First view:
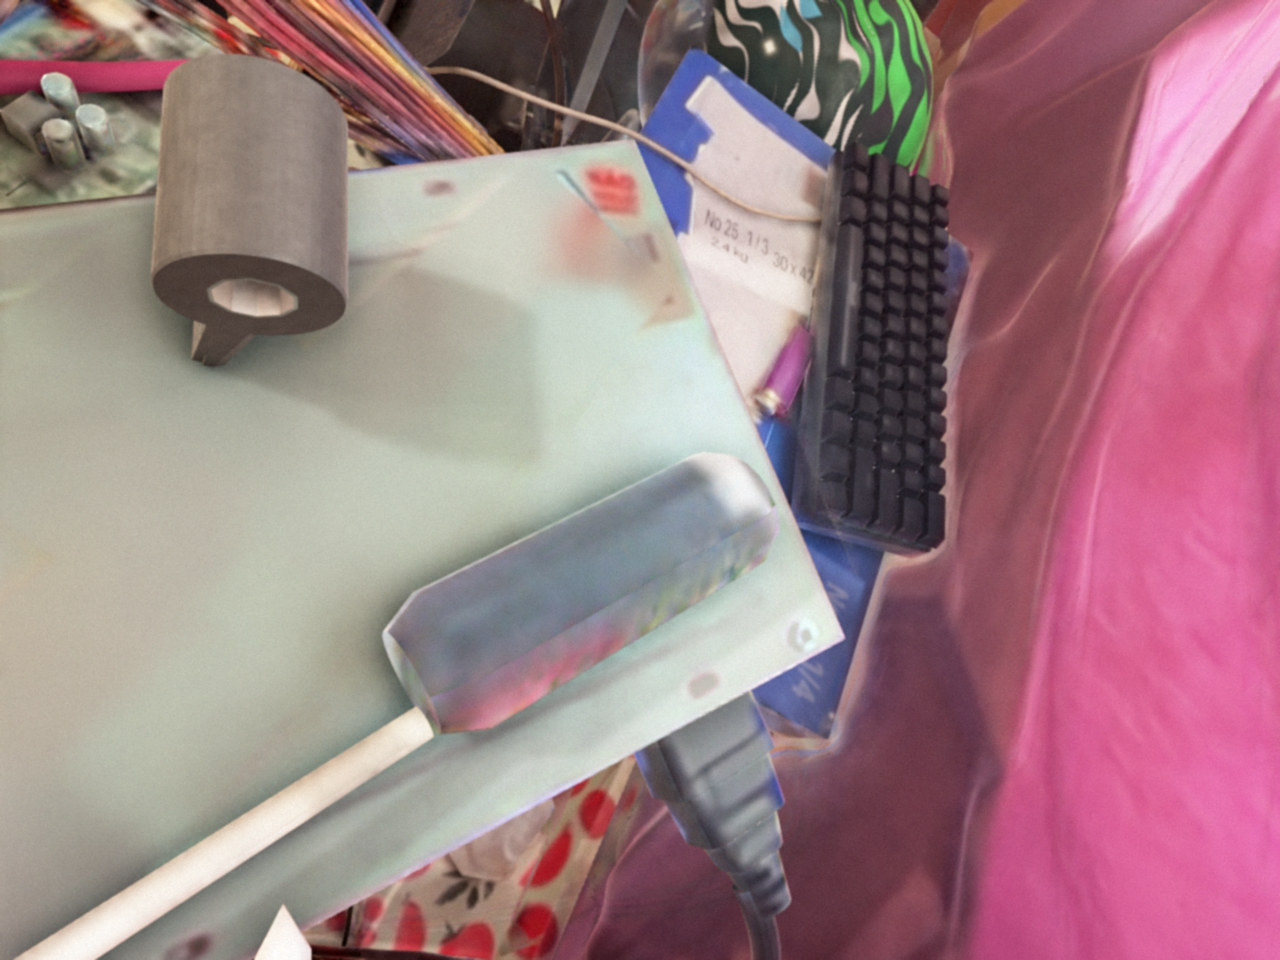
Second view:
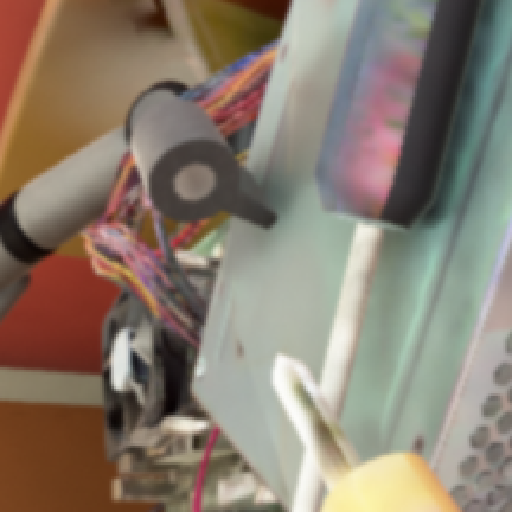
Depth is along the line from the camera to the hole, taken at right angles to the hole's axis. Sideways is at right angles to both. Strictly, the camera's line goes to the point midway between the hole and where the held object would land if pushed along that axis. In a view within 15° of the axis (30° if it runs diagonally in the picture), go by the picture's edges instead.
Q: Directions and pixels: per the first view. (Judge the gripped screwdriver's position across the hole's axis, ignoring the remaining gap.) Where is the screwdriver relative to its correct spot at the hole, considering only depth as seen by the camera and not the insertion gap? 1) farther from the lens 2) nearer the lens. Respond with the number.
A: 2
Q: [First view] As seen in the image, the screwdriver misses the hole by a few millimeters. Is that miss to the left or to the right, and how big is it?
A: To the right, 5 mm
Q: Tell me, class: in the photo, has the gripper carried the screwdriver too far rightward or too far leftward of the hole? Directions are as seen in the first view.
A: It has carried it too far rightward.
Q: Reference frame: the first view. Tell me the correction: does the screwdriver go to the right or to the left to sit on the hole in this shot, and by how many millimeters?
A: To the left, 5 millimeters
